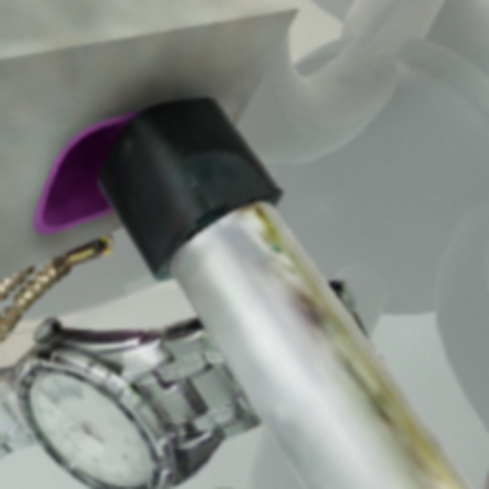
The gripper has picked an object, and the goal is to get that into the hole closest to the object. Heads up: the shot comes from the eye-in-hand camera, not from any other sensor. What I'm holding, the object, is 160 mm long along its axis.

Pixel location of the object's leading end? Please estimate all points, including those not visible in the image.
(154, 137)
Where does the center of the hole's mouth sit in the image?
(107, 171)
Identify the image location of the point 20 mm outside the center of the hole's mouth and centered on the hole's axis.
(219, 307)
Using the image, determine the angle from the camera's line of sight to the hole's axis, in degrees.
63
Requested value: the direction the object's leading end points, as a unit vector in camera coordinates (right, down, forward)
[-0.54, -0.76, 0.36]
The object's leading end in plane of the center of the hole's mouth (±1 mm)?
Yes
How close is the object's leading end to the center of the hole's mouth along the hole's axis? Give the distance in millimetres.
0 mm
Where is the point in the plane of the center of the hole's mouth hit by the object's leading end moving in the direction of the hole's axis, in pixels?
(152, 134)
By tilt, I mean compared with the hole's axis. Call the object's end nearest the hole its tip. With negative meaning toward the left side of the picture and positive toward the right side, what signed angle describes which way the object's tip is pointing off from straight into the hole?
+7°
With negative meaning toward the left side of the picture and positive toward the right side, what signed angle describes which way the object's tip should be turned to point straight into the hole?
-7°
